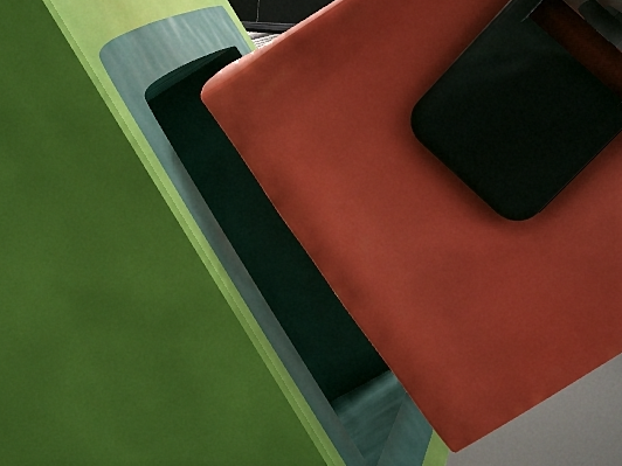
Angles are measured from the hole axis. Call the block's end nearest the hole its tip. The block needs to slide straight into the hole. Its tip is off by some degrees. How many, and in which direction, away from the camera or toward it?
2 degrees, toward the camera.
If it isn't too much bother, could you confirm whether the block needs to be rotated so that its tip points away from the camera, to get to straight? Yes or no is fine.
Yes
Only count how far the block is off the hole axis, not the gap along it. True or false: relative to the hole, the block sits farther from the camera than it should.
False
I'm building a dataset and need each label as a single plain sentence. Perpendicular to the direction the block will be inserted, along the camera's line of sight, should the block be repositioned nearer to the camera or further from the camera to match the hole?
It should be repositioned further from the camera.
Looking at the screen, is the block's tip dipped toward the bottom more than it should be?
Yes
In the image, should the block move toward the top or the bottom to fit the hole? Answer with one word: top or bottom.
top
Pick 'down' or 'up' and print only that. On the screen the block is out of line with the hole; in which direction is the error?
down
